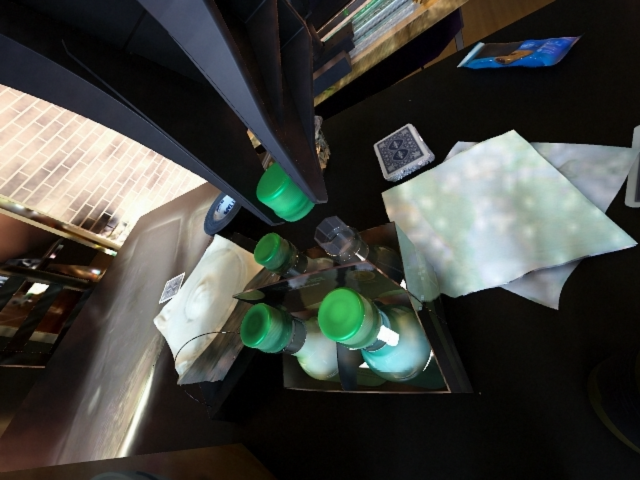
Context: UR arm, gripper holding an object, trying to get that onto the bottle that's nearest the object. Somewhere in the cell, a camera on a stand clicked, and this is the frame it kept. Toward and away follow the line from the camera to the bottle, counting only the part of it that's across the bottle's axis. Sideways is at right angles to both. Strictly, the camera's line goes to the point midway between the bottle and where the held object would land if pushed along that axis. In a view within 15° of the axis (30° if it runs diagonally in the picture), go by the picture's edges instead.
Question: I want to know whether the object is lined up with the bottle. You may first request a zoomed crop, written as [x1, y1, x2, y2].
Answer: [260, 130, 390, 260]
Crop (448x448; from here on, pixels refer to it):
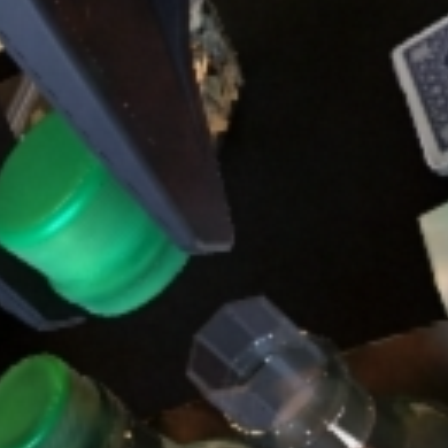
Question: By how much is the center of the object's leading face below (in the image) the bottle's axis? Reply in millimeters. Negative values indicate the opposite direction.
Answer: -1.6
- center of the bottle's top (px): (234, 345)
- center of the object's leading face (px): (138, 243)
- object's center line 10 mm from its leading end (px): (93, 206)
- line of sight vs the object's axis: 56°
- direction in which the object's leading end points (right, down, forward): [0.59, 0.43, 0.69]
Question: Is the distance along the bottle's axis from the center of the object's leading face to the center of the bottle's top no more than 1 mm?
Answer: no
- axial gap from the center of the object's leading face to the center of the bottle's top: 28.5 mm
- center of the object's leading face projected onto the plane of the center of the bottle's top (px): (238, 337)
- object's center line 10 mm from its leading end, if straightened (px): (95, 203)
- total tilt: 3°
